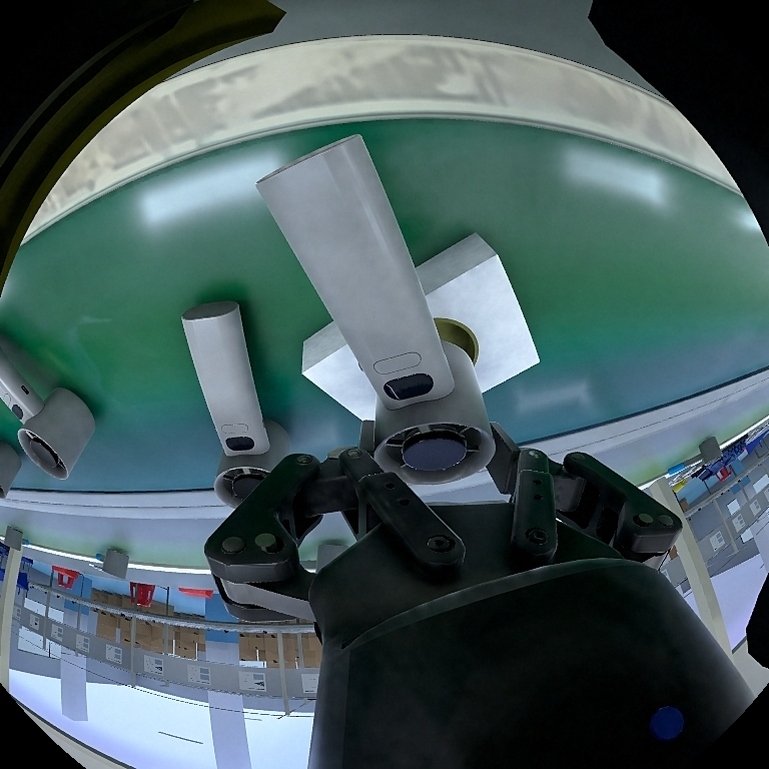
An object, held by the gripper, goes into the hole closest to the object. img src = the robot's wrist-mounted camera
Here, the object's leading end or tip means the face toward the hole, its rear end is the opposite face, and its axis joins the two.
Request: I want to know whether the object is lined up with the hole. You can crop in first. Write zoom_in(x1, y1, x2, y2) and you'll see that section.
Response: zoom_in(290, 300, 530, 540)
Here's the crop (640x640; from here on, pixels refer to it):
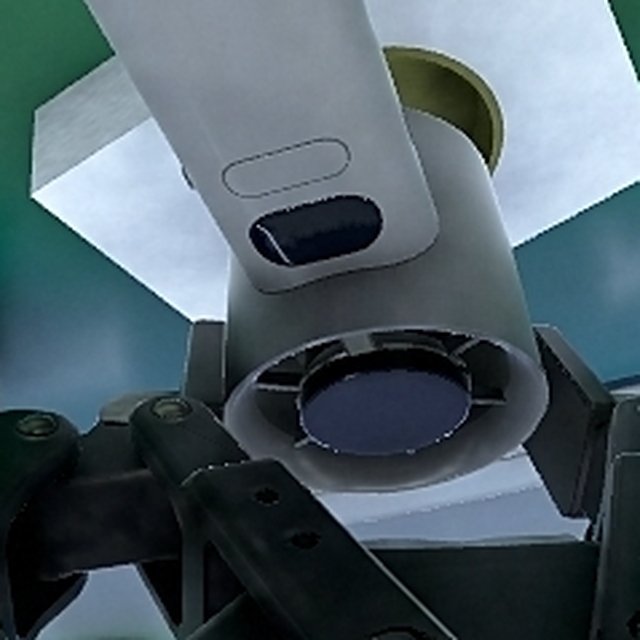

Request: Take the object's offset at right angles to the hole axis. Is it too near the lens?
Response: No

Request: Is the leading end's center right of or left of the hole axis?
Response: Left

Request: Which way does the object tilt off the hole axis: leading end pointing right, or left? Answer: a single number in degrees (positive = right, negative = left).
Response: +8

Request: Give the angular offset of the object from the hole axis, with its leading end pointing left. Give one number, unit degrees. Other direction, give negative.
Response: -8

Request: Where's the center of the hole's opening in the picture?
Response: (368, 164)

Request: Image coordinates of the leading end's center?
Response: (362, 202)

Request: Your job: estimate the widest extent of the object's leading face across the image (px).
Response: 258 px

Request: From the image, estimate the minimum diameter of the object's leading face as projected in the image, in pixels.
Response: 181 px

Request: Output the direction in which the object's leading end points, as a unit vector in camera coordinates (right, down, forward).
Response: [0.00, -0.73, 0.68]

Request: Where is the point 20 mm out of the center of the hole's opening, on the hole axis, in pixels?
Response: (391, 231)

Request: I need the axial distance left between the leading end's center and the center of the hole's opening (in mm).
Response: 8.1 mm

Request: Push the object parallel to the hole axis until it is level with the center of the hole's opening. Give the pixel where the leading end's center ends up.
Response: (353, 176)

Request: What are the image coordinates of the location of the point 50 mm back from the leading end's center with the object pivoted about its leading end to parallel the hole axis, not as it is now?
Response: (423, 400)

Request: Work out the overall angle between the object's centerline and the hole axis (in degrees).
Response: 8°

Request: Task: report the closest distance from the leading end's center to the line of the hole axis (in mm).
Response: 4.4 mm
